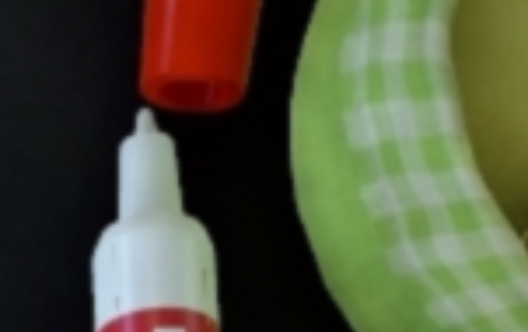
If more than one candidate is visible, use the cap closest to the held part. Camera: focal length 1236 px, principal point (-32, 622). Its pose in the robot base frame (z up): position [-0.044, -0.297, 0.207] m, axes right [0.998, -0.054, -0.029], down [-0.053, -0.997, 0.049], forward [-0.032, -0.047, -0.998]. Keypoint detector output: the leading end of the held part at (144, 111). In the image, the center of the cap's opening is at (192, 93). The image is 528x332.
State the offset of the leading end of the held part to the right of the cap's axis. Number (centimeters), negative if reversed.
-0.7
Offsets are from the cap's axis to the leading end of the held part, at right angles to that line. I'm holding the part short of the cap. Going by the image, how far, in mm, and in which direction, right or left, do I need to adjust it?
7 mm, right
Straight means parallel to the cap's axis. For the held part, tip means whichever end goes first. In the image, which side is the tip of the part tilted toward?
Left
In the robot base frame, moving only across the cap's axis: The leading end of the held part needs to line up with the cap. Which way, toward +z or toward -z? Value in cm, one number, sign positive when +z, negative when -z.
-0.3
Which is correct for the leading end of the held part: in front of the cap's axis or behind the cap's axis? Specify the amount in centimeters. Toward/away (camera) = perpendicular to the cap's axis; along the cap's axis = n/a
in front, 0.3 cm
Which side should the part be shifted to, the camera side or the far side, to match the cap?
The far side, 3 mm.
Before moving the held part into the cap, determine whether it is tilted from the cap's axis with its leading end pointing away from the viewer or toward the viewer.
away
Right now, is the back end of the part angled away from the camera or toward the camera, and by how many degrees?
Toward the camera, 16 degrees
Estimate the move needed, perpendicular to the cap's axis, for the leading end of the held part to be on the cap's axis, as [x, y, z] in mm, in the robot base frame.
[7.1, -1.2, -2.9]
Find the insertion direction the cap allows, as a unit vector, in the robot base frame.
[0.16, 0.99, 0.00]
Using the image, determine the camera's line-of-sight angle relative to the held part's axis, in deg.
54 degrees
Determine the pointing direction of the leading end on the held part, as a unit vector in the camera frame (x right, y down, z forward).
[-0.01, -0.97, 0.24]
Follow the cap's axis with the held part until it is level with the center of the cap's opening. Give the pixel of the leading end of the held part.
(148, 81)
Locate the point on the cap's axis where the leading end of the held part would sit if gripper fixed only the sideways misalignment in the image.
(188, 122)
